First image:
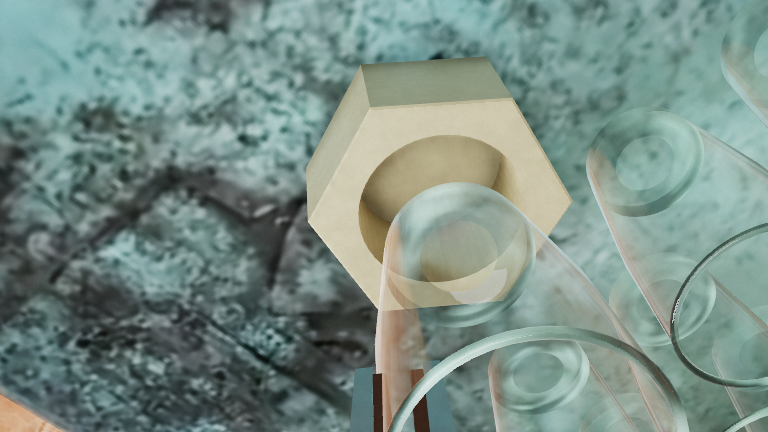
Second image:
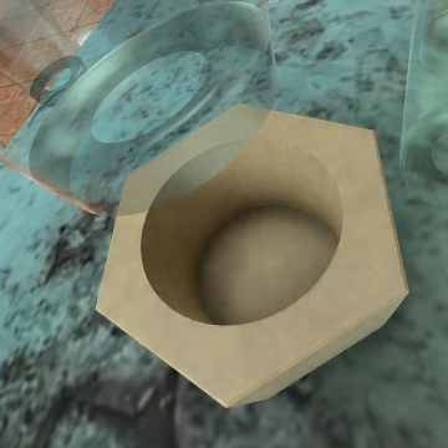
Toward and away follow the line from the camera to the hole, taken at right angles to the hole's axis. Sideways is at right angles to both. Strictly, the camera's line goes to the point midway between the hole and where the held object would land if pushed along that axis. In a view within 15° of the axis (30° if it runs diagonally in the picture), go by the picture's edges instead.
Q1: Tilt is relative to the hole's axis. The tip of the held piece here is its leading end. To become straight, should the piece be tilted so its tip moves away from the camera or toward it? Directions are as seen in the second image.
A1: It should be tilted so its tip moves away from the camera.
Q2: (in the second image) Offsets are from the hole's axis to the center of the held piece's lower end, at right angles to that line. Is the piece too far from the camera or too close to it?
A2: Too far from the camera, by 5 mm.
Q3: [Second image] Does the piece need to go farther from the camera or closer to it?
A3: Closer to the camera, by 5 mm.
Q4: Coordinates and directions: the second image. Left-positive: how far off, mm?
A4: 1 mm
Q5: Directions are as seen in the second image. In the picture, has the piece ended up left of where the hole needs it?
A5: Yes
